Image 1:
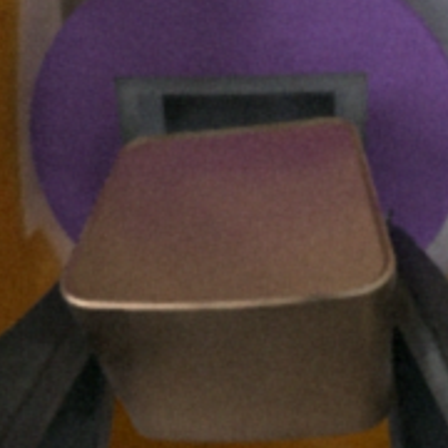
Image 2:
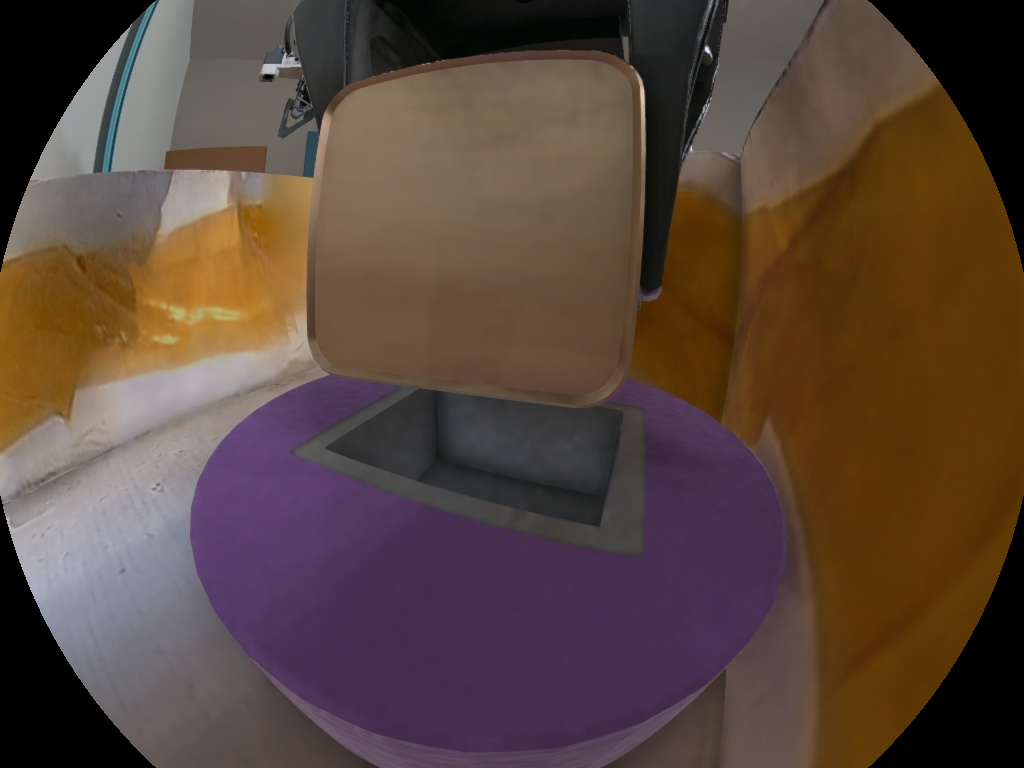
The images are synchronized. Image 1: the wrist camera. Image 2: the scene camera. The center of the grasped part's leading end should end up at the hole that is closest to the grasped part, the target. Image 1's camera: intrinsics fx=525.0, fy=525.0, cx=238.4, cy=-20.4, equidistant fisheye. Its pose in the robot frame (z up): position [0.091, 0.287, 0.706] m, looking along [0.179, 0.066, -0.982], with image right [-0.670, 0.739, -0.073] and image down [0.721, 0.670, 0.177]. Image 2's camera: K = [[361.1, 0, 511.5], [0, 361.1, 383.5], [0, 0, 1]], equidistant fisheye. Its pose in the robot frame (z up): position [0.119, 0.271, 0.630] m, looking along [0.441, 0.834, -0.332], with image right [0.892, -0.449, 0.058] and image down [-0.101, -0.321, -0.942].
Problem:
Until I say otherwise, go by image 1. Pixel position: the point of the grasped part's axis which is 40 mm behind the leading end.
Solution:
(241, 355)

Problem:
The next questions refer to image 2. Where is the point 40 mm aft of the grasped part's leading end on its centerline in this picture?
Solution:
(497, 144)

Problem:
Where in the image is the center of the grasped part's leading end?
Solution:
(484, 364)

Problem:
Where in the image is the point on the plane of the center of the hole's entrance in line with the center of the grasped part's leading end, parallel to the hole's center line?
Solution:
(482, 425)

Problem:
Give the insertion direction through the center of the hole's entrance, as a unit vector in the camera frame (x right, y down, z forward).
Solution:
[-0.06, 0.94, 0.33]

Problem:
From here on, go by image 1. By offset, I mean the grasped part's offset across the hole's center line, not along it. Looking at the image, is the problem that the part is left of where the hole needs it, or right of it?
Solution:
It's right of it.

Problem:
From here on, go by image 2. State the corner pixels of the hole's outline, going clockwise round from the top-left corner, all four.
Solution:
(321, 447), (436, 378), (623, 410), (610, 528)

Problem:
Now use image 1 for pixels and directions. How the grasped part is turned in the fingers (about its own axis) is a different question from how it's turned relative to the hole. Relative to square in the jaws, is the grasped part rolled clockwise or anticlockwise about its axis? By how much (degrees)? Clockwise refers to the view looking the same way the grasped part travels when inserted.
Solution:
anticlockwise, 8°

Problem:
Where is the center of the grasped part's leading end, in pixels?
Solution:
(250, 204)

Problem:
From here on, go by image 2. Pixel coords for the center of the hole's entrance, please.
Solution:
(492, 429)

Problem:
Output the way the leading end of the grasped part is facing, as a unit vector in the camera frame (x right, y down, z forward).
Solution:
[-0.06, 0.96, 0.26]

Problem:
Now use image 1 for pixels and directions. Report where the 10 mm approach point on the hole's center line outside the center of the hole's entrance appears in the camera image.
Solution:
(240, 196)

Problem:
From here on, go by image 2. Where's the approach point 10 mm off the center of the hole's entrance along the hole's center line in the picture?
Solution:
(494, 378)

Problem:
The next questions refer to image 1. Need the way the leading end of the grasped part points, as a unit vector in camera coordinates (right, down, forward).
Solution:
[0.05, -0.24, 0.97]

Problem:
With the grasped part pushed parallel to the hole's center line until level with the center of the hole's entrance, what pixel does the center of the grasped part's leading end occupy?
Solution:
(253, 175)

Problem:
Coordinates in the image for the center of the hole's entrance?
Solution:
(243, 173)

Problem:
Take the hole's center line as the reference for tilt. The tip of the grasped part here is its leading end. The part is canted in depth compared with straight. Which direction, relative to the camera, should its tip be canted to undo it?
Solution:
Away from the camera

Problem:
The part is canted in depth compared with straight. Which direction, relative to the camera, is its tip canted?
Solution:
Toward the camera

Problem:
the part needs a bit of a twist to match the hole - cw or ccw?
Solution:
cw

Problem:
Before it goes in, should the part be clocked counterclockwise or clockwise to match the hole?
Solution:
clockwise

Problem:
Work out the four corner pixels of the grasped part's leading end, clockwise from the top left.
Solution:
(134, 134), (342, 112), (352, 257), (174, 272)
